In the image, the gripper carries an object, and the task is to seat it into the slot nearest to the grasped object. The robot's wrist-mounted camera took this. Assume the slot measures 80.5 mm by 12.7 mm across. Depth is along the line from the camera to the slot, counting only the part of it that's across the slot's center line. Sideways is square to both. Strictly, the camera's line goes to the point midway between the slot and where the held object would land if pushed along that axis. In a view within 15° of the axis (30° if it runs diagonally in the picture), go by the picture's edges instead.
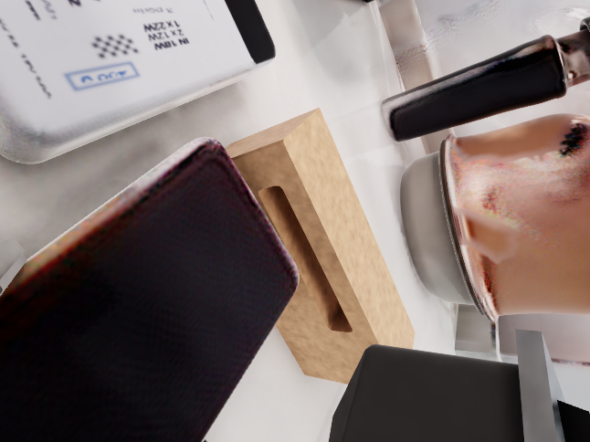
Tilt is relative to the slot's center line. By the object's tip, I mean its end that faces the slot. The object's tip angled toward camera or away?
toward
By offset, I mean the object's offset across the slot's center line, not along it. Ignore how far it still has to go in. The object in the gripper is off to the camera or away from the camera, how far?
To the camera, 15.4 mm.
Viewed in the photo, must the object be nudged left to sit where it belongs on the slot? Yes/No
No
